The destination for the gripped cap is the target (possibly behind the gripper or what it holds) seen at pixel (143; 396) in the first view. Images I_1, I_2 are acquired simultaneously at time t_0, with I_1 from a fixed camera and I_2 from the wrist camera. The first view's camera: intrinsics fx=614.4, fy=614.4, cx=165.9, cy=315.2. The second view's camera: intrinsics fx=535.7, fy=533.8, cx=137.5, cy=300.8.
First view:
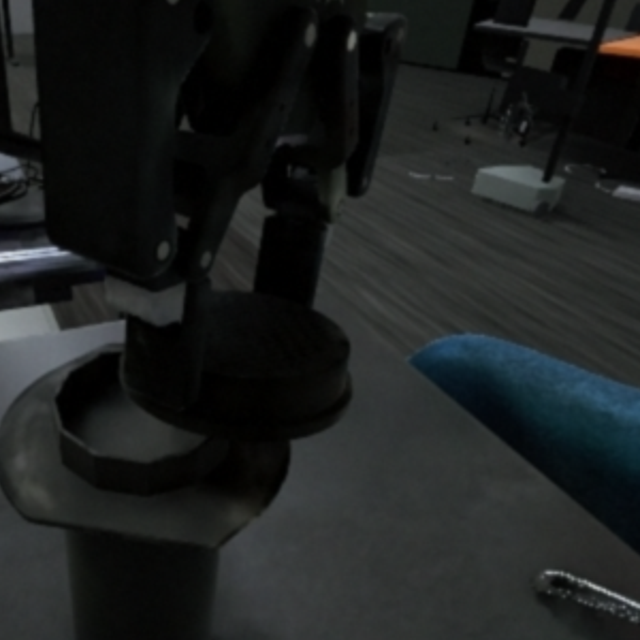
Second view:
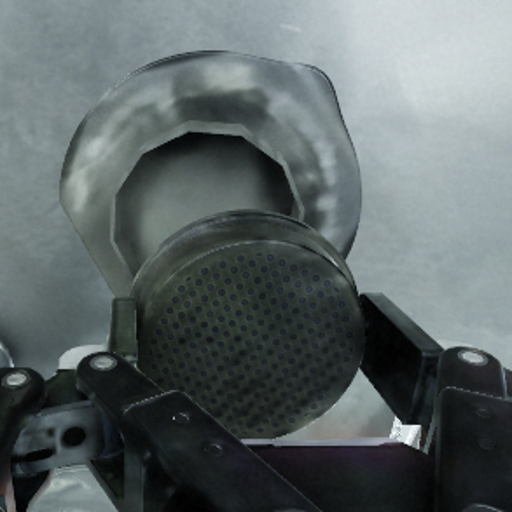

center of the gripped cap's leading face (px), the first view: x=233, y=377
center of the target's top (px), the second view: x=204, y=226
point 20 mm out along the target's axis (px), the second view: x=202, y=247
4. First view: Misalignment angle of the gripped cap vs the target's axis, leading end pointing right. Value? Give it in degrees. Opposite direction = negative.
-3
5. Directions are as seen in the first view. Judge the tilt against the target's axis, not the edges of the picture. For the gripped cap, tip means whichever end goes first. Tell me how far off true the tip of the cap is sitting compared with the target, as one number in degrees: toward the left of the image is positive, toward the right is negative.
3°
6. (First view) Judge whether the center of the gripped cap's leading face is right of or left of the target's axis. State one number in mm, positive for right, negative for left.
30
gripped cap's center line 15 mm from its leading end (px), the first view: x=238, y=335
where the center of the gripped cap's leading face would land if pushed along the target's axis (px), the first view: x=230, y=410
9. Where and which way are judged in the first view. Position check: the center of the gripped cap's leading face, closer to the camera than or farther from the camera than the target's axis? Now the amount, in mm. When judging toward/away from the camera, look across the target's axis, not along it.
closer, 5 mm
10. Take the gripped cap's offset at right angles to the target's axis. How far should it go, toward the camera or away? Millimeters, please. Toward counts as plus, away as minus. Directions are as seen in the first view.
-5 mm
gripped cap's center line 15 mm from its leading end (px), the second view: x=249, y=344
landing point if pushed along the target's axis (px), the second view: x=237, y=303
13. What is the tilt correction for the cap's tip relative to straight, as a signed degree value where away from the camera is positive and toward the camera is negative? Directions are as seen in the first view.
+8°
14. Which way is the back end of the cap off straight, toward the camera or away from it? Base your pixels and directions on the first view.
Away from the camera, by 8°.
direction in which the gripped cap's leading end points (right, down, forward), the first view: [-0.07, 0.92, 0.39]
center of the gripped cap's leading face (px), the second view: x=239, y=322
